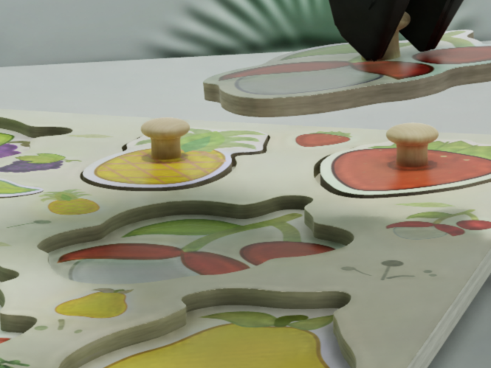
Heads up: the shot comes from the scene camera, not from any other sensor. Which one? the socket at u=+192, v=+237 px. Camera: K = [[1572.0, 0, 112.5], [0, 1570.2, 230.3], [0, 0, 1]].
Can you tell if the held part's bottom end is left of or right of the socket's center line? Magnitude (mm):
37 mm right
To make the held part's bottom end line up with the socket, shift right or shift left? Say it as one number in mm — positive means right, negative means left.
-37
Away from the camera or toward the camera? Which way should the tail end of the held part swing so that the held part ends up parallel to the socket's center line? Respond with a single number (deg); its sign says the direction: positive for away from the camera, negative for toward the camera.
-1
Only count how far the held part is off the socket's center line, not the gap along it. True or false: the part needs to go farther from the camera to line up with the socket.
True
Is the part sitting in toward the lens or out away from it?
in
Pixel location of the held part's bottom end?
(365, 78)
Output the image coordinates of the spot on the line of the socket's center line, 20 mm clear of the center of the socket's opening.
(190, 149)
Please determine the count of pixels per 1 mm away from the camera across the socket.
1.3
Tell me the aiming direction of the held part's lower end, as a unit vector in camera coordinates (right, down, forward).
[0.11, 0.96, 0.25]
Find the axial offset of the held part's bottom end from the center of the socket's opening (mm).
36
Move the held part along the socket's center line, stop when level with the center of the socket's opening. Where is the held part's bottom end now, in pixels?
(362, 246)
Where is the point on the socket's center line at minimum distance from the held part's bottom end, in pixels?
(189, 75)
